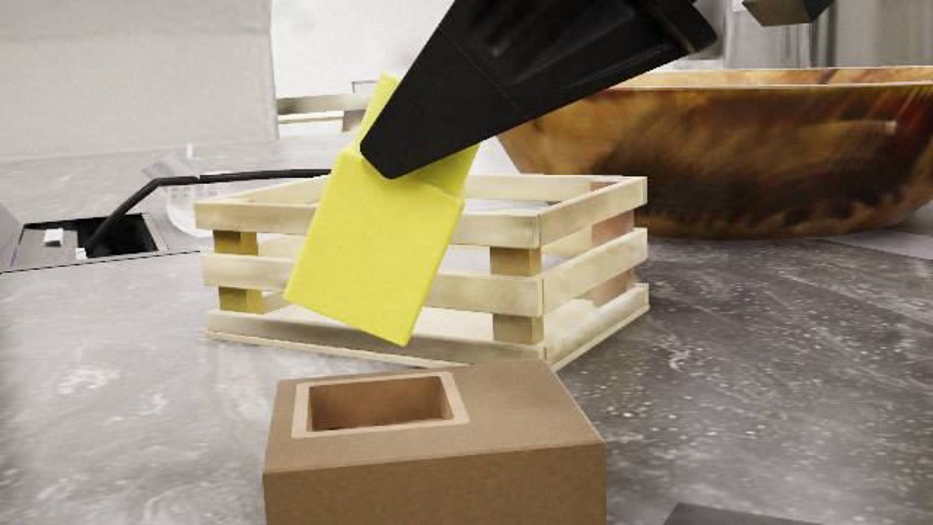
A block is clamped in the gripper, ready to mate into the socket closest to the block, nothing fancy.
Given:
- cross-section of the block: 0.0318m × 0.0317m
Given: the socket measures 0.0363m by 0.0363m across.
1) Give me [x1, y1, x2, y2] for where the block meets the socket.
[60, 55, 530, 525]
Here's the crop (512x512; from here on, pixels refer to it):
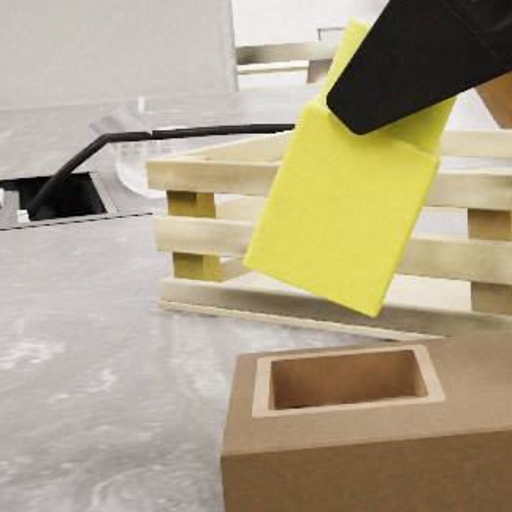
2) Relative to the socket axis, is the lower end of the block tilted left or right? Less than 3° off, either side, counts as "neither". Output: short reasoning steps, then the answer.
Lower end at (317, 273)
30 mm back along its center line: (364, 155)
If it were straight, that would be at (308, 145)
The difference has a component of 55.0 px right
At about 4.41 px/mm, that's 55.0 / 4.41 = 12.5 mm
Its upper end leans asin(12.5 / 30) = 25° that way, so its lower end points left
So: Left
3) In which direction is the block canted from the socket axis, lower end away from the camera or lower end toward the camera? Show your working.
If it were straight, the block would be seen about 77° from end-on
It's seen about 74° from end-on
Its upper end leans 77 - 74 = 3° toward the camera, so its lower end points away from the camera
So: Away
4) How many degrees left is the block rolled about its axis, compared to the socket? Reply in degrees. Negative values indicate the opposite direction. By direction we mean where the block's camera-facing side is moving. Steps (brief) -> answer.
Across its lower end, its midline runs from (253, 248) to (380, 299)
Matched to the socket, that would run from (252, 250) to (380, 296)
So it's rolled about 7° left
So: 7
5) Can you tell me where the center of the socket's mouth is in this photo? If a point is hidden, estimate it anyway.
(345, 377)
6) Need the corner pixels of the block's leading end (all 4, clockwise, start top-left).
(264, 233), (384, 281), (376, 318), (240, 265)
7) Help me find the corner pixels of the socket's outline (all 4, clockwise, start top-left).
(271, 360), (413, 349), (429, 397), (267, 411)
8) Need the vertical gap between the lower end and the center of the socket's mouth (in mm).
26.4 mm
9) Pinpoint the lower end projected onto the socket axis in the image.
(339, 270)
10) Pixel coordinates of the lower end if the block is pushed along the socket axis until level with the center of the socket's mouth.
(324, 382)
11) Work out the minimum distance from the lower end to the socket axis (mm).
5.5 mm
